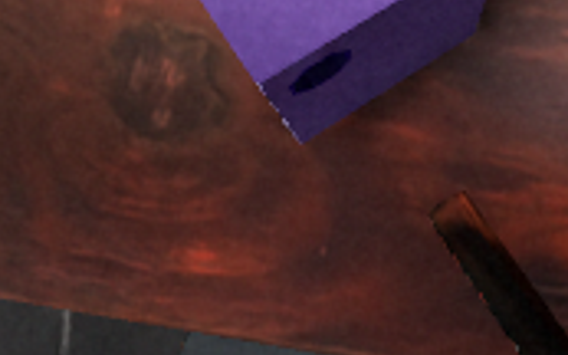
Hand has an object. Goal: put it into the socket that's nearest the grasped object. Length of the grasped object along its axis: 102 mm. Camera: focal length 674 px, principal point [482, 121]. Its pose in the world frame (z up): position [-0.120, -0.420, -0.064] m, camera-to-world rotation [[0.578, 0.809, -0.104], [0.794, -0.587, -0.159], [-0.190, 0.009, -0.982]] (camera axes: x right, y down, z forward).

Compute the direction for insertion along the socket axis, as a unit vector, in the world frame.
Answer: [-1.00, 0.00, 0.00]
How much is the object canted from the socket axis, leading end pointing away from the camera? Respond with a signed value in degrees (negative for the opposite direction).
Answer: 14
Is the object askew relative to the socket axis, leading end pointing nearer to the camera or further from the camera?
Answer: Further
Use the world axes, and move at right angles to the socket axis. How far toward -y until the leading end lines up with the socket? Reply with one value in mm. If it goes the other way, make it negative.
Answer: 2
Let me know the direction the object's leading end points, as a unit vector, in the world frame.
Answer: [-0.97, -0.07, -0.24]
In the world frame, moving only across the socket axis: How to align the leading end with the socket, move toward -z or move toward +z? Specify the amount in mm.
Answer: 8 mm +z
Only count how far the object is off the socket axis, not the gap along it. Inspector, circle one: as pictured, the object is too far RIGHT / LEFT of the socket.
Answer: Right
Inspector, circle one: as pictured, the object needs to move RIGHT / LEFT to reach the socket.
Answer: Left
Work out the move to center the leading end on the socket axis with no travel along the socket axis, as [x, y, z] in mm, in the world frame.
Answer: [0.0, -2.0, 8.1]
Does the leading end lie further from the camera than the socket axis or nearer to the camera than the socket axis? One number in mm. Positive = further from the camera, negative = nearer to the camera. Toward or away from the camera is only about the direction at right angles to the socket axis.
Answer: 7
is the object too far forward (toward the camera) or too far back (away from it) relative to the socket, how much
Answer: too far back, 7 mm
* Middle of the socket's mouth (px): [321, 72]
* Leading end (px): [446, 205]
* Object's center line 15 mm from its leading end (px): [500, 282]
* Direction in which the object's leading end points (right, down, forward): [-0.57, -0.75, 0.34]
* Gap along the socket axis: 28 mm
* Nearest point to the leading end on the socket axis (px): [423, 219]
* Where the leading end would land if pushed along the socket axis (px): [351, 68]
